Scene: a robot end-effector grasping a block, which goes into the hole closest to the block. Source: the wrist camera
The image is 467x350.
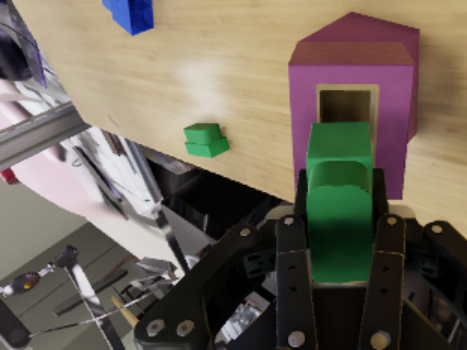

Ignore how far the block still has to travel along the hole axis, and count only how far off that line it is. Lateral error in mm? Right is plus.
-3.5 mm

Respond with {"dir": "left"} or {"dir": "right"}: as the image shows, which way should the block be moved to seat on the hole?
{"dir": "right"}

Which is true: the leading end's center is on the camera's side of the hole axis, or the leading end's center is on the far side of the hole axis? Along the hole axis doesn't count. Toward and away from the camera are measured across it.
Far side
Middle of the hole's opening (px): (346, 139)
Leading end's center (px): (341, 170)
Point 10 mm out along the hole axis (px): (346, 147)
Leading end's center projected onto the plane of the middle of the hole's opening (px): (341, 156)
